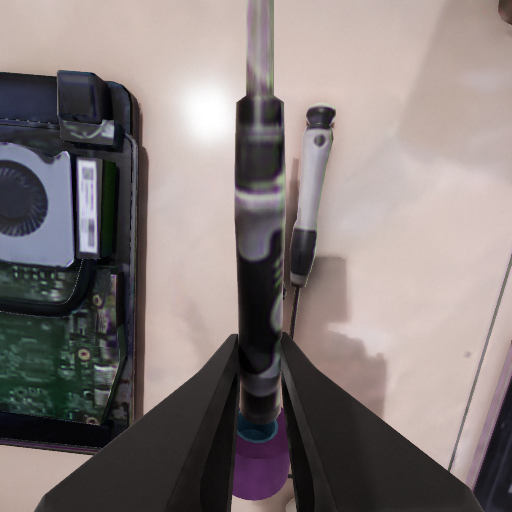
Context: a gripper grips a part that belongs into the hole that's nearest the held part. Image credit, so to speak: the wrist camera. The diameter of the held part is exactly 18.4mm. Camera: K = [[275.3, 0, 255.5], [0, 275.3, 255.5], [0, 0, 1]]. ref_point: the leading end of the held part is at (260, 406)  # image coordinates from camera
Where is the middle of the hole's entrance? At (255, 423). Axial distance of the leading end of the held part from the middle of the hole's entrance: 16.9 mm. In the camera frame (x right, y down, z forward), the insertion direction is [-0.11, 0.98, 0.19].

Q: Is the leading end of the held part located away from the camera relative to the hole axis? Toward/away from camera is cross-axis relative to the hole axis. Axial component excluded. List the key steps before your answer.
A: Leading end at (260, 406), hole at (255, 423)
Gap along the axis ≈ 16.9 mm
Pushed straight in, it lands at (256, 438)
Its miss has a component of 15.0 px toward the camera
Scale that way ≈ 1.71 px/mm
Offset = 15.0 / 1.71 = 8.8 mm
Answer: No

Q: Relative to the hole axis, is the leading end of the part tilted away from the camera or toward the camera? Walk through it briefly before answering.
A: If it were straight, the part would be seen about 51° from end-on
It's seen about 34° from end-on
Its back end leans 51 - 34 = 17° toward the camera, so its leading end points away from the camera
Answer: Away

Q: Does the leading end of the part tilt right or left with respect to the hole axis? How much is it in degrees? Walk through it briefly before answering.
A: Leading end at (260, 406)
50 mm back along its center line: (260, 317)
If it were straight, that would be at (274, 299)
The difference has a component of 11.9 px left
At about 2.6 px/mm, that's 11.9 / 2.6 = 4.6 mm
Its back end leans asin(4.6 / 50) = 5° that way, so its leading end points right
Answer: 5° right

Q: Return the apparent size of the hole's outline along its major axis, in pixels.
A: 40

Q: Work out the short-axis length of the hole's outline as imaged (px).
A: 31

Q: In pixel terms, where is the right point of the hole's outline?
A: (275, 427)

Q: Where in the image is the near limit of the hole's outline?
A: (253, 440)

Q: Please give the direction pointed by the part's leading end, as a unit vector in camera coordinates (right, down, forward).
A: [0.01, 0.89, 0.45]

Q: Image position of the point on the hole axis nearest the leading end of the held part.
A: (259, 392)

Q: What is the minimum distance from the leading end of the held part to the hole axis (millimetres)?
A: 8.9
